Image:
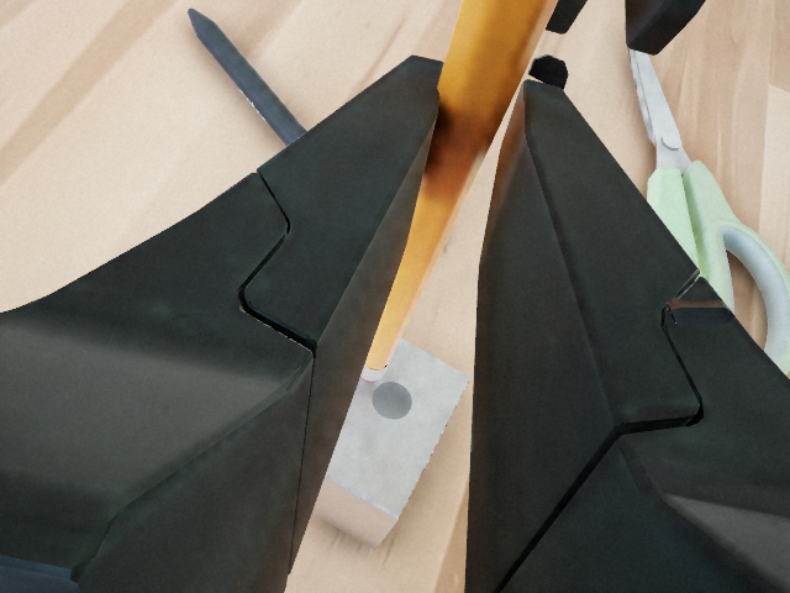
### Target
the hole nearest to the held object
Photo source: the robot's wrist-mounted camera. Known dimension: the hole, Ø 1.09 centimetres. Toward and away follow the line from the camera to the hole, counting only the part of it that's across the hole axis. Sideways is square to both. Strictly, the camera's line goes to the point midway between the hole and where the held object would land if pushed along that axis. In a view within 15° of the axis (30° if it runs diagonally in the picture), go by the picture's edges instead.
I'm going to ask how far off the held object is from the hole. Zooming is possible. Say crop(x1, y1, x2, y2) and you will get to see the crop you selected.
crop(310, 270, 480, 440)
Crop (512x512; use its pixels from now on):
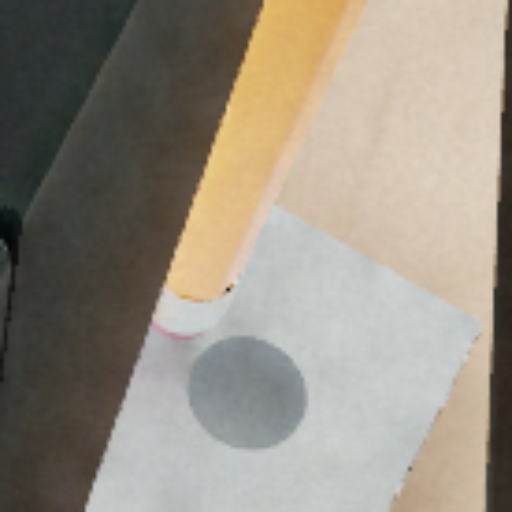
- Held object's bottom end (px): [180, 305]
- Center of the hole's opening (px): [247, 392]
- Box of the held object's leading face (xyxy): [143, 268, 217, 342]
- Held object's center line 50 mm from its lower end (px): [240, 143]
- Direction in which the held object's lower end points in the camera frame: [-0.11, 0.31, 0.94]
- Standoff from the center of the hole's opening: 3.3 mm
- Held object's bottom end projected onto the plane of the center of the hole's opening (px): [174, 321]
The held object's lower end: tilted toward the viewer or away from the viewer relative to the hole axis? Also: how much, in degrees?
Away, 15°
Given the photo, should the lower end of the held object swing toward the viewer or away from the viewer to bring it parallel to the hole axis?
Toward
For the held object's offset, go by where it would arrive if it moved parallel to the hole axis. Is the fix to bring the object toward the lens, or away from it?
Toward the lens, 3.4 mm.
